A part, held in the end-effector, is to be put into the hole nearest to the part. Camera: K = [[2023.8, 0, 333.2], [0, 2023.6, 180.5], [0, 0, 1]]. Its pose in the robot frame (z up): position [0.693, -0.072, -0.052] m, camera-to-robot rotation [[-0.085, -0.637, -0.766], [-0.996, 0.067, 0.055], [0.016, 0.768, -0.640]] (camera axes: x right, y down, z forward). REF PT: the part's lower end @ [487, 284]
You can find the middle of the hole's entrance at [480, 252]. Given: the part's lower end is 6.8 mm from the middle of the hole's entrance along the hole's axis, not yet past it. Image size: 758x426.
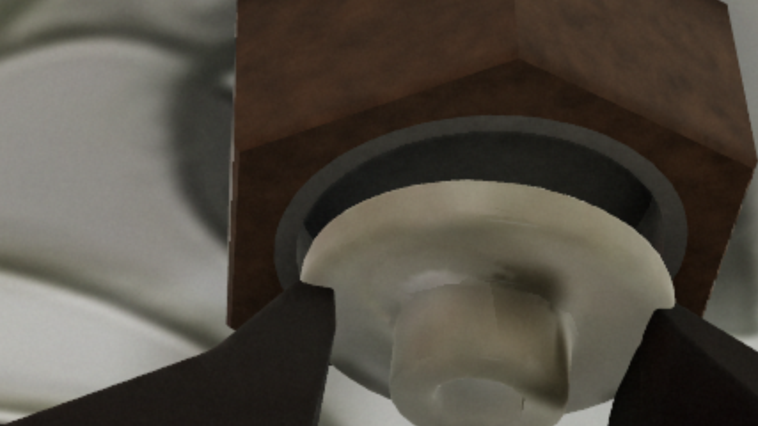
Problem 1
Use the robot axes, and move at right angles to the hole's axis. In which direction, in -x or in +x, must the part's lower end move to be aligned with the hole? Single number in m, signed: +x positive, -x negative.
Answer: -0.005
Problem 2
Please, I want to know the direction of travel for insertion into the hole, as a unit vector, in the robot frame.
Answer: [0.00, 0.00, -1.00]
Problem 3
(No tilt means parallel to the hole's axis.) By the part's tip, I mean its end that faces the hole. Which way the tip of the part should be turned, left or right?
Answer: It should be turned to the left.
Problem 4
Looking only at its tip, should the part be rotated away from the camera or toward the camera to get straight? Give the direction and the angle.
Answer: Away from the camera, 2°
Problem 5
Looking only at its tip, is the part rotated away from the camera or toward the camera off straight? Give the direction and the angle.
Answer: Toward the camera, 2°
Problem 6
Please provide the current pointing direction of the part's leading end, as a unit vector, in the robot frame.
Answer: [0.04, -0.13, -0.99]
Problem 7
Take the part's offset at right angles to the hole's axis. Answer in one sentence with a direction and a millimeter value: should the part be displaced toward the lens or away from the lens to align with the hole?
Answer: It should be displaced 5 mm away from the lens.
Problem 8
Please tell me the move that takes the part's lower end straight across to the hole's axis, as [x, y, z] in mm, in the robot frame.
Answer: [-4.5, 0.3, 0.0]
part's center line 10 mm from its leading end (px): [478, 390]
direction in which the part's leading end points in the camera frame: [0.11, -0.80, 0.59]
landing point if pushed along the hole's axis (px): [481, 218]
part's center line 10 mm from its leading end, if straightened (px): [495, 387]
